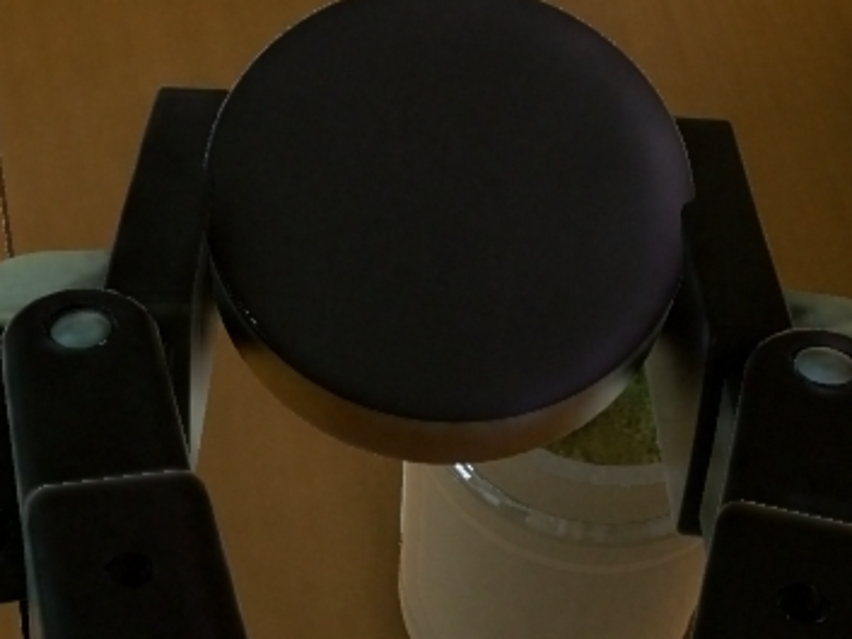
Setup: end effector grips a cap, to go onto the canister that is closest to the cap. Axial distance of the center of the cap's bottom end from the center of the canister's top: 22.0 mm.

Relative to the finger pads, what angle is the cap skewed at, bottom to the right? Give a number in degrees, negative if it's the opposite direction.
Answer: 0

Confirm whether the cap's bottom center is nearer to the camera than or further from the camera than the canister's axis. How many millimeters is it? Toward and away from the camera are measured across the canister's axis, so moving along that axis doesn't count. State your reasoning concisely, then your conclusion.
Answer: Bottom at (440, 240), canister at (608, 315)
Gap along the axis ≈ 22.0 mm
Pushed straight on, it lands at (433, 346)
Its miss has a component of 59.8 px nearer to the camera
Scale that way ≈ 8.41 px/mm
Offset = 59.8 / 8.41 = 7.1 mm
Answer: 7.1 mm nearer

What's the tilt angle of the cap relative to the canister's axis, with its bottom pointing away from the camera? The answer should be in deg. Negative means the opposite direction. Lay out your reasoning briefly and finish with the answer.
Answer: If it were straight, the cap would be seen about 30° from end-on
It's seen about 25° from end-on
Its back end leans 30 - 25 = 5° nearer to the camera, so its bottom points further from the camera
Answer: +5
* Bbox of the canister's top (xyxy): [429, 164, 787, 484]
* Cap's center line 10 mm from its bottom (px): (447, 193)
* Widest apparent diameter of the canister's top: 367 px
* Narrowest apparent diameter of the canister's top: 314 px
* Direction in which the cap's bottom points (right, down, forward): [-0.03, 0.48, 0.87]
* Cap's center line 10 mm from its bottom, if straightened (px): (444, 184)
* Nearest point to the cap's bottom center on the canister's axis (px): (634, 207)
